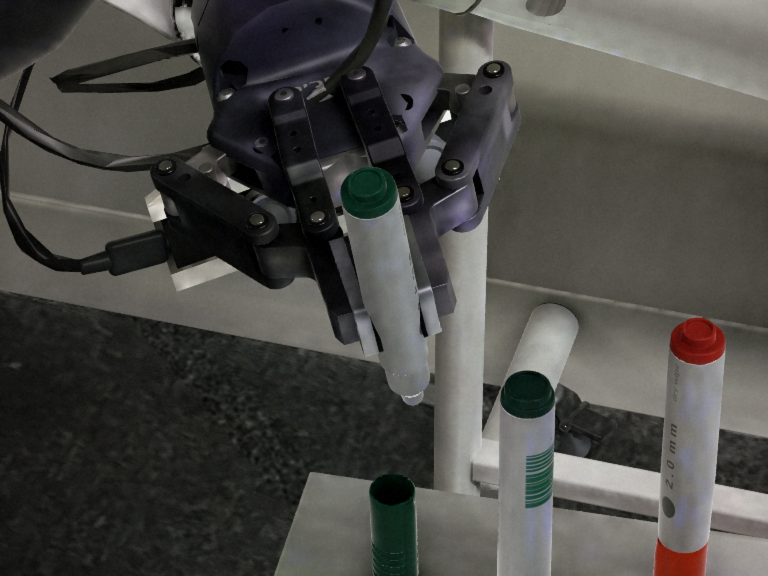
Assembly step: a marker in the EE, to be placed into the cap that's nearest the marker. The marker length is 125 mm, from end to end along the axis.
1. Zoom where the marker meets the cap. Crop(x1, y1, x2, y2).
crop(270, 306, 540, 576)
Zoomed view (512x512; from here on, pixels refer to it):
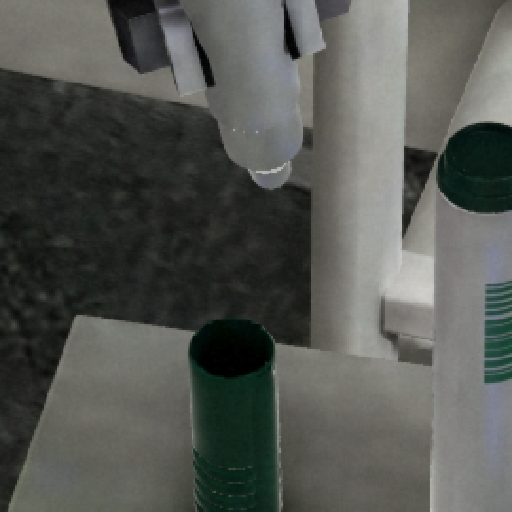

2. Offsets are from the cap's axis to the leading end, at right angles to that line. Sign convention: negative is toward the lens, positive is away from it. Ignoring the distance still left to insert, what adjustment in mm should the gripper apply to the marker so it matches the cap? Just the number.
-6.0

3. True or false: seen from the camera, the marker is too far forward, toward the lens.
False

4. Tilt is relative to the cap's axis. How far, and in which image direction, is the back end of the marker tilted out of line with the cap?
6.5° to the left

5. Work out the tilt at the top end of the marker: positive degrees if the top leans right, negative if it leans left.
-6.5°
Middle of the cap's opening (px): (231, 348)

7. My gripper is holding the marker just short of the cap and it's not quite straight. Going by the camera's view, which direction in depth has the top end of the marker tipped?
Toward the camera
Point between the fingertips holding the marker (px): (243, 35)
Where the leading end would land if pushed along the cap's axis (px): (274, 324)
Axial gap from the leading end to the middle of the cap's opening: 35.6 mm
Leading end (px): (274, 184)
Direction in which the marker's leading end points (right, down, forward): [0.12, 0.56, 0.82]
